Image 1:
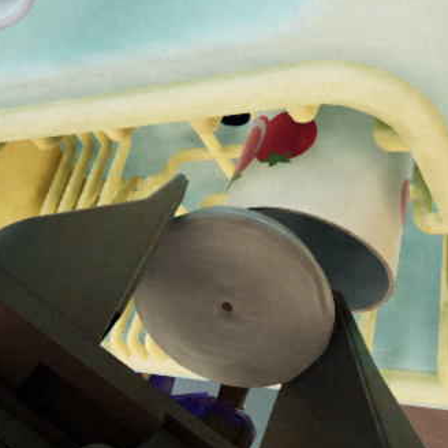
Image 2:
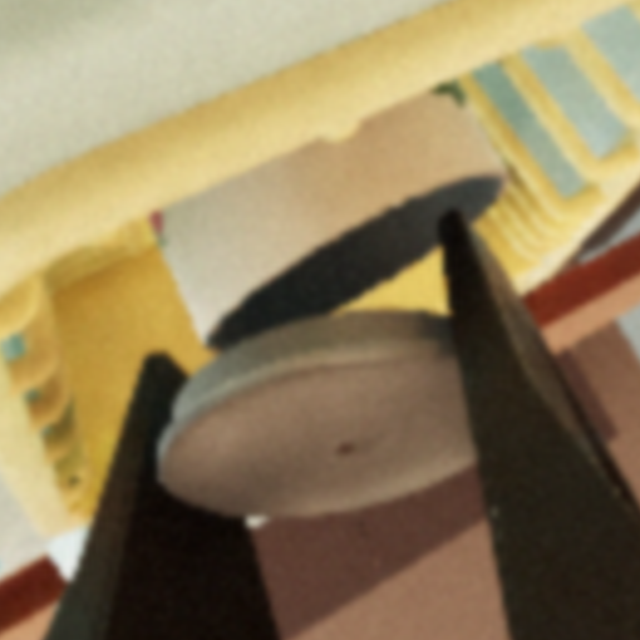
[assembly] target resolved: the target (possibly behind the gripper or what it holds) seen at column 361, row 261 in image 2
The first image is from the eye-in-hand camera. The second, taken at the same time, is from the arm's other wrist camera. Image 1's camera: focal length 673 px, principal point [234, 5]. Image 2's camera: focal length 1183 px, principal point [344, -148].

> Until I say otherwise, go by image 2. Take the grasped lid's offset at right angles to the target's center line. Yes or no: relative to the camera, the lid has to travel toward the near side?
Yes
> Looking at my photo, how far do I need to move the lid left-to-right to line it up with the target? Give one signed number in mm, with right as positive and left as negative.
+10.1 mm
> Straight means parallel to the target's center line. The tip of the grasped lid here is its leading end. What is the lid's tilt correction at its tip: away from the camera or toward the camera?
The tip needs 17° toward the camera.
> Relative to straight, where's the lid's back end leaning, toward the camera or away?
It's leaning toward the camera.
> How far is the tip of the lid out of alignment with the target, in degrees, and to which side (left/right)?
15 degrees, right
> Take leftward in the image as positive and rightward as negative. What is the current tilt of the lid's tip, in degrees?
-15°
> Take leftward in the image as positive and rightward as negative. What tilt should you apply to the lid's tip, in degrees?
15°
